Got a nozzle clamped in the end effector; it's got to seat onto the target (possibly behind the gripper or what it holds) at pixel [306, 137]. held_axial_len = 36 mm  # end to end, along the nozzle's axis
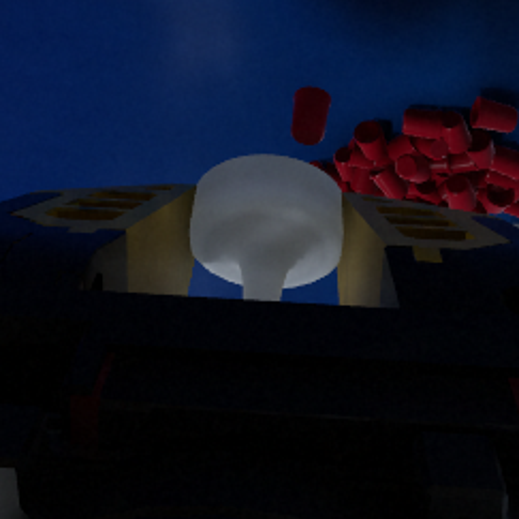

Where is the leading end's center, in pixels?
[269, 202]

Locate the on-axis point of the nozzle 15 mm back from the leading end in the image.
[264, 265]

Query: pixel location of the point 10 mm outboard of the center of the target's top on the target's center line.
[300, 178]

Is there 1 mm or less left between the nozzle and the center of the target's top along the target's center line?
No

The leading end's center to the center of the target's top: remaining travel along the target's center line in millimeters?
11 mm

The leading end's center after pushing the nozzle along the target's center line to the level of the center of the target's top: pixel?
[277, 156]

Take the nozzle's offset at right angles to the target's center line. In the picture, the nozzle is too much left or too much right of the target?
Too much left

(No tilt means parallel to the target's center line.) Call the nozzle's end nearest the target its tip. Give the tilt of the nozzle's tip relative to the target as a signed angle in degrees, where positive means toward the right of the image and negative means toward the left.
-5°

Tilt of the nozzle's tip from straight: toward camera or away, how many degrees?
Away, 8°

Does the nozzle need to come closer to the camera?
Yes.
